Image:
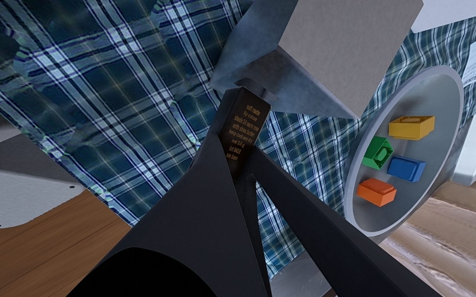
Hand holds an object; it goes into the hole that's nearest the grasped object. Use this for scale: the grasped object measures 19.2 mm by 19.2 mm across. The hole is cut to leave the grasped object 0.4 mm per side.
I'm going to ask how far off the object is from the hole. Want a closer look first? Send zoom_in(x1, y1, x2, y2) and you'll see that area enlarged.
zoom_in(180, 40, 320, 180)
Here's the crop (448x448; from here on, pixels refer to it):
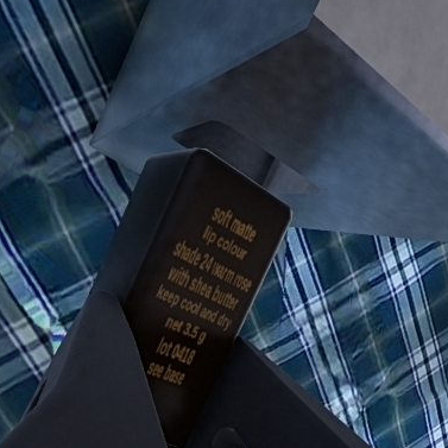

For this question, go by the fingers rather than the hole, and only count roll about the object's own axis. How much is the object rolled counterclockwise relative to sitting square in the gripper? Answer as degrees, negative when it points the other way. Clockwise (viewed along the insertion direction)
-8

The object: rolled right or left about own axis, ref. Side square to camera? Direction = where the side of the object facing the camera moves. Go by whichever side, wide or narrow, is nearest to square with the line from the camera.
right

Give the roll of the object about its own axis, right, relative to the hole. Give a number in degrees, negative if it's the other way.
5

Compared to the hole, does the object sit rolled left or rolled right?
right

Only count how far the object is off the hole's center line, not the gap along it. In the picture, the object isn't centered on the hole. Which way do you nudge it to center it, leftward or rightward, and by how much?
Rightward, 2.0 mm

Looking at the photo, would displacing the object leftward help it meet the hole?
No

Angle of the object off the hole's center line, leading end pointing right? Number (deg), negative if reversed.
-1

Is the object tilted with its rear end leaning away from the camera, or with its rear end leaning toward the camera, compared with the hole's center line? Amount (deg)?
toward, 1°

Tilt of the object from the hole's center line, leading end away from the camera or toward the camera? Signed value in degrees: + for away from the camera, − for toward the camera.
1
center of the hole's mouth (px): (242,162)
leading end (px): (221,178)
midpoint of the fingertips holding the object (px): (153,344)
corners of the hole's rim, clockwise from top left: (166,136), (217,117), (327,193), (259,194)
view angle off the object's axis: 76°
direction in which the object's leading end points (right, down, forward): [0.42, -0.91, -0.09]
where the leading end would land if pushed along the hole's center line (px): (231,156)
